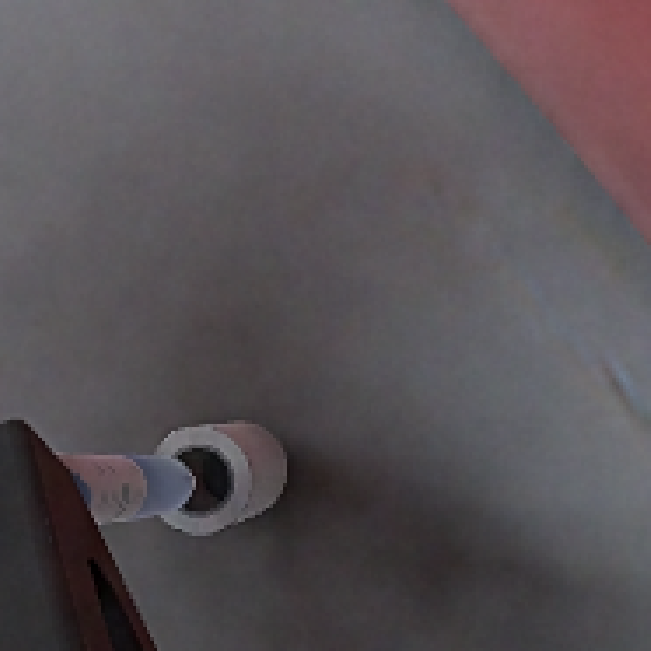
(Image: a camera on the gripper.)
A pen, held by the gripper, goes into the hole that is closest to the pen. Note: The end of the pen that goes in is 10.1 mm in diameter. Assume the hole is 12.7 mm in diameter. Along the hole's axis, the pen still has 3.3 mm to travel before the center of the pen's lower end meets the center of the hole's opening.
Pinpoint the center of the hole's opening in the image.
(198, 480)
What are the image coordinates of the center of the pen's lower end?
(184, 482)
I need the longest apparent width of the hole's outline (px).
65 px
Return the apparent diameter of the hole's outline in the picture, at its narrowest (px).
62 px
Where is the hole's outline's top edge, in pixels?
(198, 447)
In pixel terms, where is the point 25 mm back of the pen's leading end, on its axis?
(160, 484)
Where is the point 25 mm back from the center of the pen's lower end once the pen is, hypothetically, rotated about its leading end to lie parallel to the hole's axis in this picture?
(148, 491)
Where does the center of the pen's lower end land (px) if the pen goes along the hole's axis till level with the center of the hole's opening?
(189, 481)
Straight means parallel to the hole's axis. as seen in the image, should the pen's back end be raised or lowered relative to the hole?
it should be lowered.
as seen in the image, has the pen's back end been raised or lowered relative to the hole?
it's been raised.
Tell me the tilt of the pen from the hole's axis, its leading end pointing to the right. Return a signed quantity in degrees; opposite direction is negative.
-5
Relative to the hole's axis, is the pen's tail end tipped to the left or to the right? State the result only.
Right
